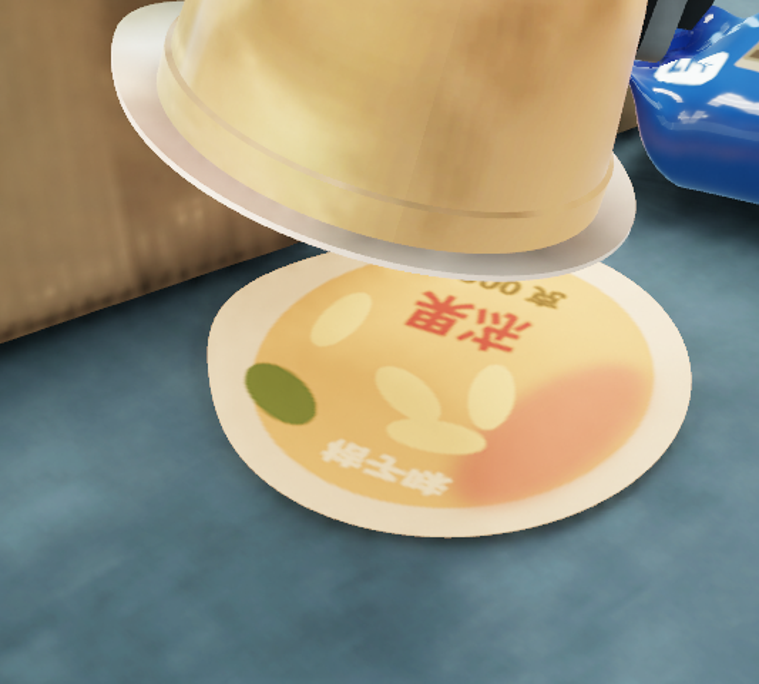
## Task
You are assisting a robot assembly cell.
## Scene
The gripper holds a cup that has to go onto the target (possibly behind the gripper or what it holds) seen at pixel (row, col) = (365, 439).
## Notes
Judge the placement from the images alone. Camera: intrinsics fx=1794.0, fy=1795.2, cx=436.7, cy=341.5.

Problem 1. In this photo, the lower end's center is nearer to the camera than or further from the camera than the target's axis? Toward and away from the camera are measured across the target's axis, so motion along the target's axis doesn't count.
Nearer
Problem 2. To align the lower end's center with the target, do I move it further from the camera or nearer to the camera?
Further
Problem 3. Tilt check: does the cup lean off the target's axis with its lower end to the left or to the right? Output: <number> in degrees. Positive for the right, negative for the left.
-18.0
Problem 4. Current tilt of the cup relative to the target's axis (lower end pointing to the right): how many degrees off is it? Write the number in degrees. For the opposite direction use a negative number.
-18.0
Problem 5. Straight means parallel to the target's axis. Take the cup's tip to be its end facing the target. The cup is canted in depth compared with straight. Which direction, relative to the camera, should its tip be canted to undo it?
Away from the camera
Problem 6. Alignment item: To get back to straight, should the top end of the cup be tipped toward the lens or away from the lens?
The top end should be tipped 5.8° toward the lens.
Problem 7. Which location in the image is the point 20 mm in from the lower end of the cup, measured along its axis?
(401, 17)
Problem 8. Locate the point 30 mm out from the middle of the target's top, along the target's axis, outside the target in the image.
(435, 232)
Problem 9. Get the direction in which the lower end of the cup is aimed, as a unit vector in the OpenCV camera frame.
[-0.28, 0.81, 0.51]
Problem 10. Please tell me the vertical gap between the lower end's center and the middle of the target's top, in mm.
53.5 mm
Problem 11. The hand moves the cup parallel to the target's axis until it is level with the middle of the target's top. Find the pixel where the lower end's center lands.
(383, 376)
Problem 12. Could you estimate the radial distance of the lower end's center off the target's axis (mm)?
10.7 mm
